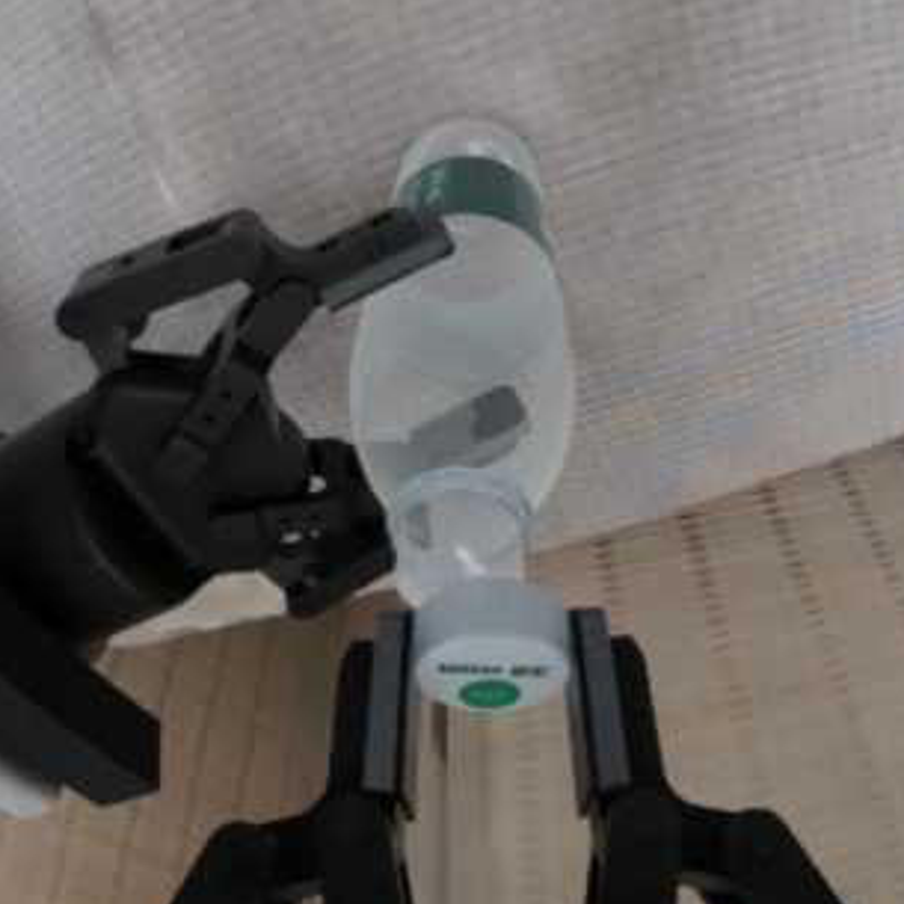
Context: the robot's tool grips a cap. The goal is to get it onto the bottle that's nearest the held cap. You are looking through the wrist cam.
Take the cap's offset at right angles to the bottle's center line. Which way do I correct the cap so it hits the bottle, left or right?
left
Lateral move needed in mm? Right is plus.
-6.3 mm
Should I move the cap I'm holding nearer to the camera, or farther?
I should move it nearer.
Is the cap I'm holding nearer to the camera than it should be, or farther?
It's farther than it should be.
